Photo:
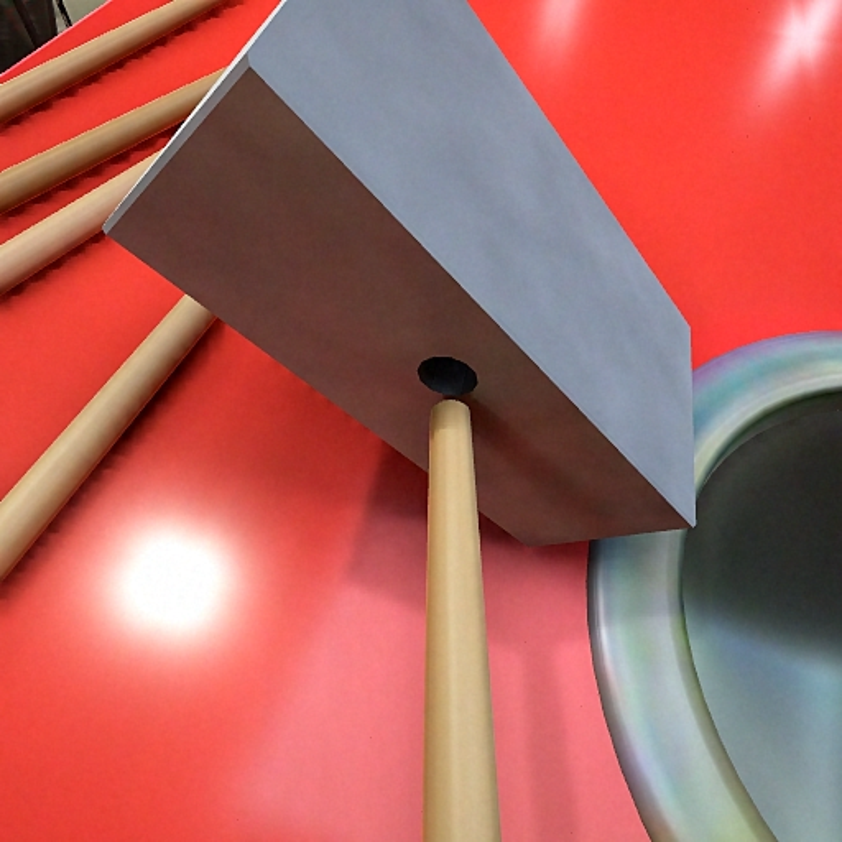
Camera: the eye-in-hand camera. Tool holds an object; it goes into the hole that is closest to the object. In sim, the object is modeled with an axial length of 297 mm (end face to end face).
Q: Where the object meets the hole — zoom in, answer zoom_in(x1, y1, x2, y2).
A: zoom_in(270, 200, 760, 690)
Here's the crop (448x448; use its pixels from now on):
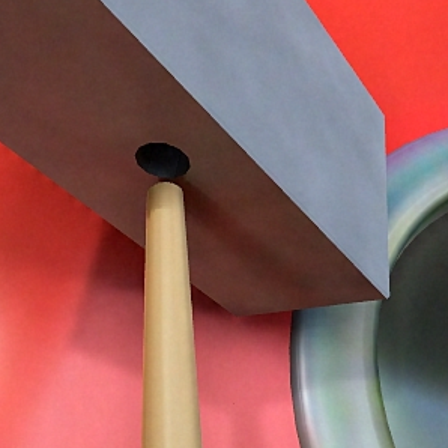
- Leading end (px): [164, 190]
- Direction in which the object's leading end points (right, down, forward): [0.01, -0.82, 0.57]
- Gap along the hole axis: 2.0 mm
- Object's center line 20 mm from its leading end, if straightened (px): [125, 354]
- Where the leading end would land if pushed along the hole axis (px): [168, 176]
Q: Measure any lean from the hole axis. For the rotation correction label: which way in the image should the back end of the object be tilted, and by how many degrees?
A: Left, 12°
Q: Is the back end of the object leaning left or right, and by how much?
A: Right, 12°
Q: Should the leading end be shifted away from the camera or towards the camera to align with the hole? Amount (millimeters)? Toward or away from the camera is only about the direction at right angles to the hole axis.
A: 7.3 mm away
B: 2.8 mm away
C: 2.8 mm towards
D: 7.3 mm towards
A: C
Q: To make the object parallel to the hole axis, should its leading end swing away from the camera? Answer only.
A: No
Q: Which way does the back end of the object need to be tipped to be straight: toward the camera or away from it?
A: The back end needs to be tipped away from the camera.
